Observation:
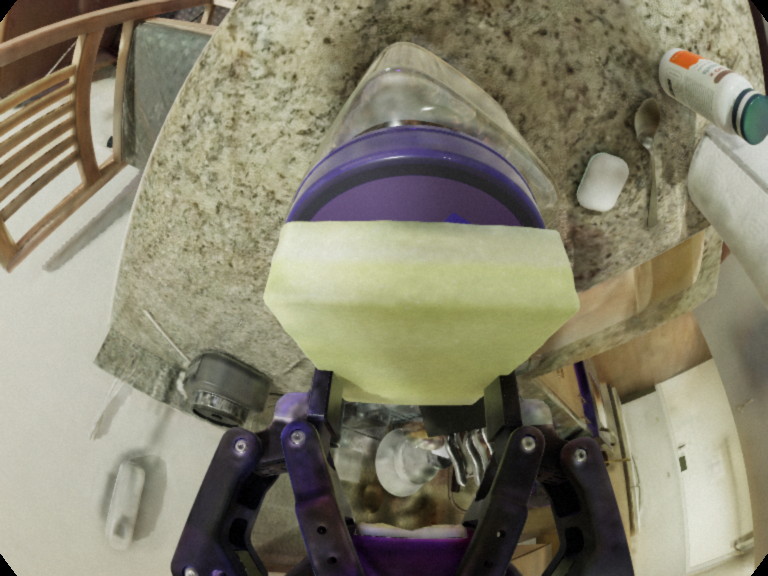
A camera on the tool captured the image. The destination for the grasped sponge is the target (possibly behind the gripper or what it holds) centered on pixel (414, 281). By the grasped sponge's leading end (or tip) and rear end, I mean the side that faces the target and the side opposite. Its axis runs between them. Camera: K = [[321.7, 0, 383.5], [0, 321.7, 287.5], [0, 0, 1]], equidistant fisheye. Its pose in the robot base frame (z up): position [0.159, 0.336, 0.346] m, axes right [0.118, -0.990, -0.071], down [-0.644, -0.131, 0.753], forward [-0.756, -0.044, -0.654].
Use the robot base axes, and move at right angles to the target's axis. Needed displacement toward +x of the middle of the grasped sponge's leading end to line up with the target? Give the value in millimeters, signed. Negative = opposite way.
1.4
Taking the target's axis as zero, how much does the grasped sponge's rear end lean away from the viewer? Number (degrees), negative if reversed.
11
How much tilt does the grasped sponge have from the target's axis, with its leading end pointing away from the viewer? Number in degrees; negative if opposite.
-11
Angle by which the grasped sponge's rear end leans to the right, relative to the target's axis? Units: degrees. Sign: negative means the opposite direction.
0
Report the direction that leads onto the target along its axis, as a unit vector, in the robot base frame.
[0.00, 0.00, -1.00]
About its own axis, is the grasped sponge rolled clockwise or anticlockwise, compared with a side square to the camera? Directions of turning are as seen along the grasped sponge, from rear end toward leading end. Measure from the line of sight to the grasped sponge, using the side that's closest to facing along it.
Clockwise
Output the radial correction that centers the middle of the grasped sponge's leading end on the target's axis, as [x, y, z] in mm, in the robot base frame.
[1.4, 0.7, 0.0]
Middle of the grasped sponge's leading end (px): [415, 323]
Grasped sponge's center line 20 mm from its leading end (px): [414, 375]
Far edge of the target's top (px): [413, 350]
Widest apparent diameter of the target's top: 267 px
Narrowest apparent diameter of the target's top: 193 px
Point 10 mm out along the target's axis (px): [414, 300]
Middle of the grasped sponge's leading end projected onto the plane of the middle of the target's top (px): [415, 284]
